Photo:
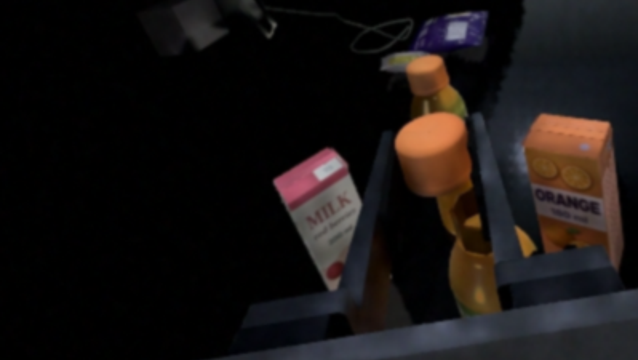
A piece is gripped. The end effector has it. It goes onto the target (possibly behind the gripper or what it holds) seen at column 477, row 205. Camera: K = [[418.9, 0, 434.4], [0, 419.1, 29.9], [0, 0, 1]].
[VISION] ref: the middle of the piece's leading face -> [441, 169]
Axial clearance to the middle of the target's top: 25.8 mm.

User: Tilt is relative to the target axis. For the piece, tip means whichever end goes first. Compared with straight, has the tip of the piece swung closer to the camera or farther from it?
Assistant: closer

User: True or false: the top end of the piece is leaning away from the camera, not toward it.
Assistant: True

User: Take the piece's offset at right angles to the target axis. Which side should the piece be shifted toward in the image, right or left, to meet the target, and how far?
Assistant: Right, 10.5 mm

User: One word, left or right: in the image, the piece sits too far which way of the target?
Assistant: left
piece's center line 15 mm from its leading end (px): [431, 140]
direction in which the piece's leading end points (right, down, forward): [0.26, 0.91, 0.33]
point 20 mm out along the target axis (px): [467, 171]
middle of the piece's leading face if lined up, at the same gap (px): [464, 161]
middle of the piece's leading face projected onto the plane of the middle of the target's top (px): [454, 214]
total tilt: 3 degrees
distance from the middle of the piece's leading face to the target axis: 10.6 mm
